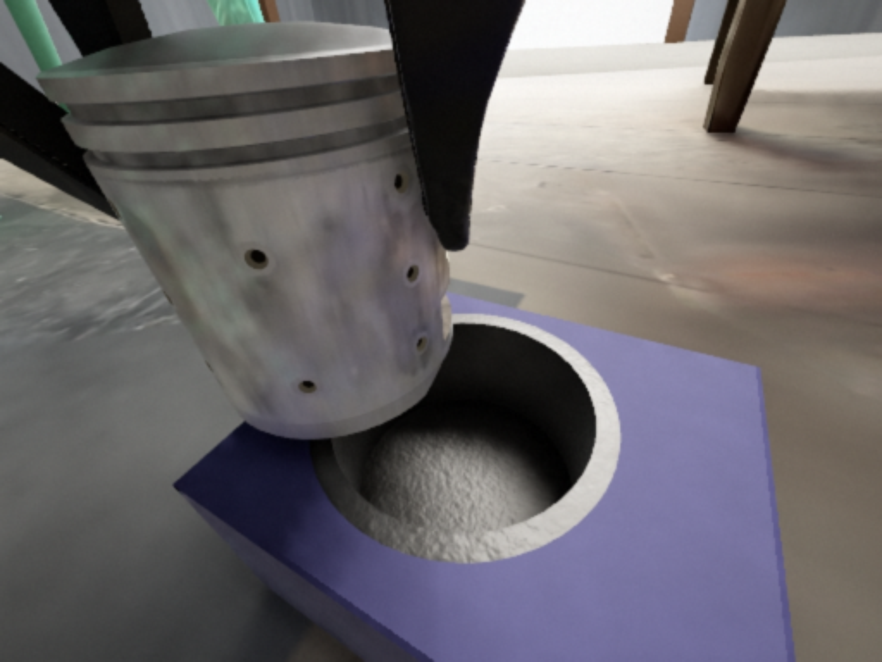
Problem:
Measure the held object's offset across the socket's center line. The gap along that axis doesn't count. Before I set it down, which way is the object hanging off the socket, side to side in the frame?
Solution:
Left

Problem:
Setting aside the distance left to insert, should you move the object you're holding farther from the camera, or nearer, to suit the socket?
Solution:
Nearer

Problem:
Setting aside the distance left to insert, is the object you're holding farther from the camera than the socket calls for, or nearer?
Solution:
Farther
